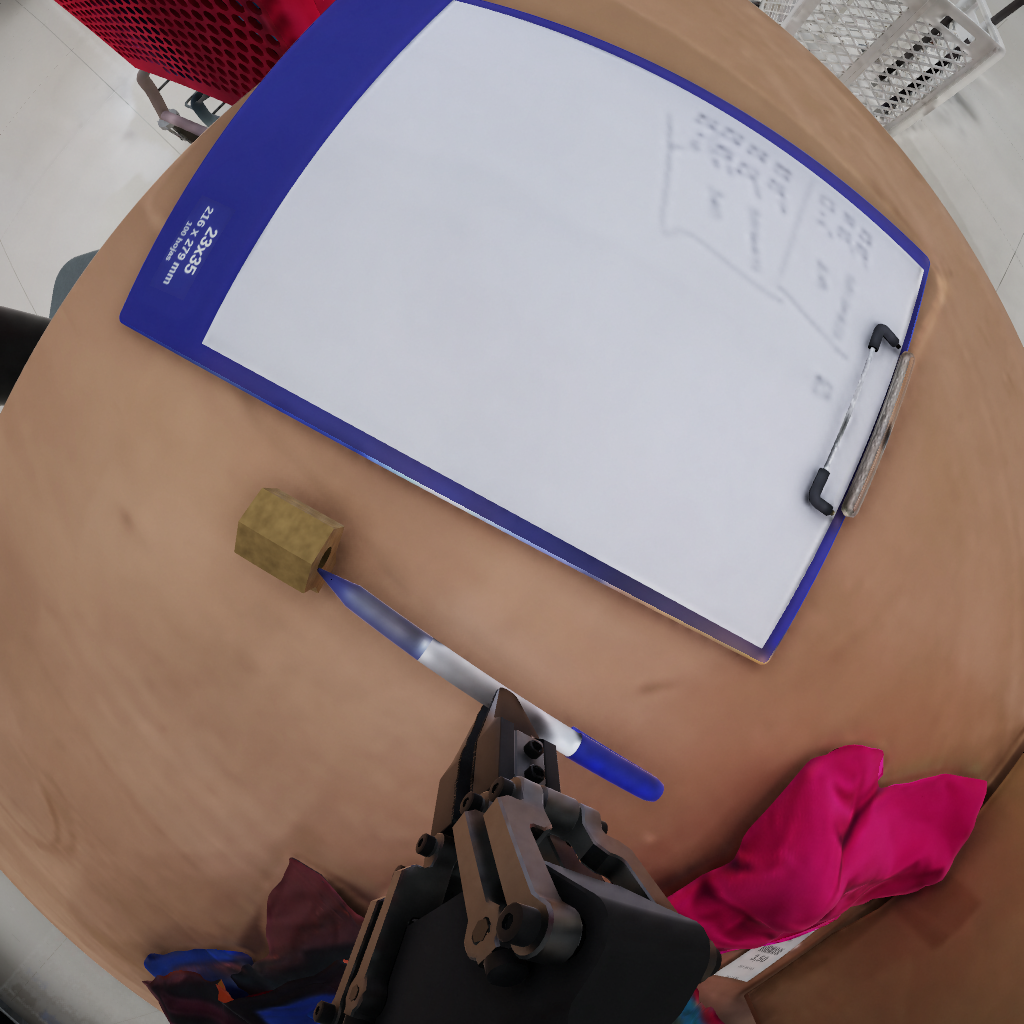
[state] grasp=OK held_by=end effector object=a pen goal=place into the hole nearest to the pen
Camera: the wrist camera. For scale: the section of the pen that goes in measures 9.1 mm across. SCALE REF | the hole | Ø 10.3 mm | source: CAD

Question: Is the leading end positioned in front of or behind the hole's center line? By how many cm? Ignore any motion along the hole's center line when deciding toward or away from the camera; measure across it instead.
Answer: in front, 0.33 cm
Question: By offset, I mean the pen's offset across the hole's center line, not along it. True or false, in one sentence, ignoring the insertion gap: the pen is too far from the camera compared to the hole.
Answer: False, it is not too far from the camera.
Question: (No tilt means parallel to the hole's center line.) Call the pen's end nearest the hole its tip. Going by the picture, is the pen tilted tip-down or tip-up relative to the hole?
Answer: tip-up
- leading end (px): [318, 569]
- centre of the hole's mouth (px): [324, 559]
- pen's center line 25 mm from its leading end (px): [373, 611]
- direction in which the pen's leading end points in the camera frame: [-0.81, -0.59, -0.04]
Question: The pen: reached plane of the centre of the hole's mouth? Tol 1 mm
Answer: yes
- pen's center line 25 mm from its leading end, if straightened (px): [378, 602]
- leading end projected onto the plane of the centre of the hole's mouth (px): [317, 568]
